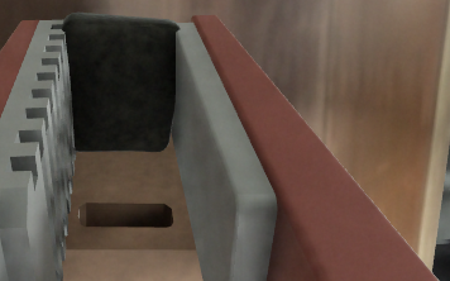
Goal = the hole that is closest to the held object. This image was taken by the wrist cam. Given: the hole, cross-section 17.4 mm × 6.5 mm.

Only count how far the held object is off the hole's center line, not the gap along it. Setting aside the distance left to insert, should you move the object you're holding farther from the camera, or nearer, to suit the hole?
Farther
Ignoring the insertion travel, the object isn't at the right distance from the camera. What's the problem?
It's too close to the camera.
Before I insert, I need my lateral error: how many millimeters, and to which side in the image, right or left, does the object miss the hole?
1.8 mm, left
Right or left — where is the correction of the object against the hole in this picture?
Right
